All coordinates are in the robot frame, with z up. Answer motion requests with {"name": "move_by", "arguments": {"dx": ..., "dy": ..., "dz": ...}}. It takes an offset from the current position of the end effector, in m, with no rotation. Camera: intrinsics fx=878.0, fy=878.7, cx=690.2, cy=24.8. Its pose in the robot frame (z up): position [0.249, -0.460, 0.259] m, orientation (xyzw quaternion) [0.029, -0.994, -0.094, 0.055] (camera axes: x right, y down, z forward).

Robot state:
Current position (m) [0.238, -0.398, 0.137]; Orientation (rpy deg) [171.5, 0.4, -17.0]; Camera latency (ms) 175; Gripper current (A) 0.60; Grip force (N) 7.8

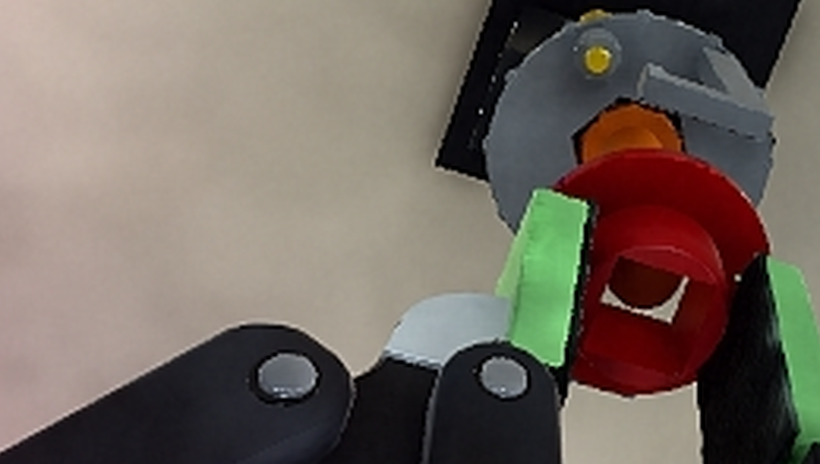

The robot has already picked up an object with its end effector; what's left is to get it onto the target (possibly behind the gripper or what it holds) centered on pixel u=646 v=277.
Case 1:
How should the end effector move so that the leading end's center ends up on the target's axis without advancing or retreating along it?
{"name": "move_by", "arguments": {"dx": -0.001, "dy": 0.002, "dz": 0.000}}

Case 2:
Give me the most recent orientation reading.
[171.5, 0.4, -17.0]
